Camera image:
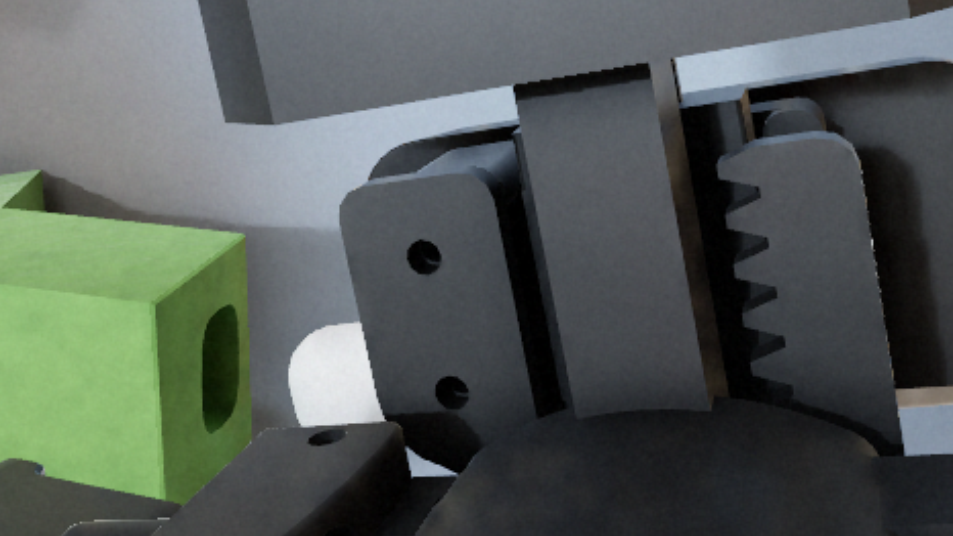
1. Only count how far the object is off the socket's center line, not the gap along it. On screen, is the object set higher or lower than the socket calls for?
lower

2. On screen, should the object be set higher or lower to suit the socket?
higher

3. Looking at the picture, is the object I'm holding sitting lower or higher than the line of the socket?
lower

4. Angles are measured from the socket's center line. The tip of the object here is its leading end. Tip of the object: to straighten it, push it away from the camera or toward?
Toward

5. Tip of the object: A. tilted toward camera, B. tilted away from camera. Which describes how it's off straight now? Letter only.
B

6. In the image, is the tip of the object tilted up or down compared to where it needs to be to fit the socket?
down

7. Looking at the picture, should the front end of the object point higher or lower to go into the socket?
higher

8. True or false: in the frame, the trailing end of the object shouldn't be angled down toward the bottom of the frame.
False

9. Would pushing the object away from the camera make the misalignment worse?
Yes

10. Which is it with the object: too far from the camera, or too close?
Too far from the camera, 7 mm.
